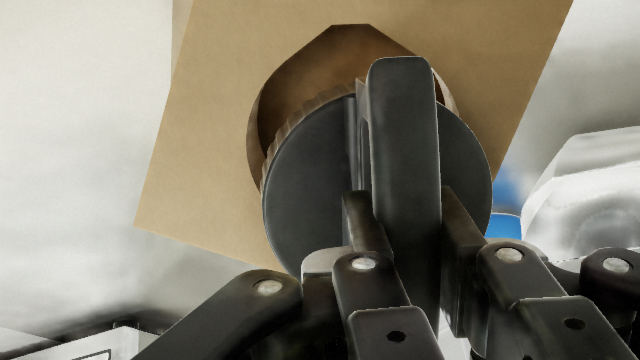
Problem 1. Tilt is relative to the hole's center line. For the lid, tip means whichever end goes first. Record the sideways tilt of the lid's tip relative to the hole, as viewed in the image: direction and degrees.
Left, 7°
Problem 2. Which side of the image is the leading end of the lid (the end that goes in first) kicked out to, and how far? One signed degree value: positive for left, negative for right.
7°
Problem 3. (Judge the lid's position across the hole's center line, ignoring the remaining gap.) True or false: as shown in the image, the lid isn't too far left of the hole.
True
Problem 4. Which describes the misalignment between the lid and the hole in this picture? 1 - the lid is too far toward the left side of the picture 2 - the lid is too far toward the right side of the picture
2
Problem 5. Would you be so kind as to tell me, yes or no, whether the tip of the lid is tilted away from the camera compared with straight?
Yes
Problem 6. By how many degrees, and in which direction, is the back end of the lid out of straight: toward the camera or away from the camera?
2°, toward the camera
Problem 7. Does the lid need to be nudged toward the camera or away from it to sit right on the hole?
Toward it
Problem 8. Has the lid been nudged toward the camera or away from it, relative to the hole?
Away from it
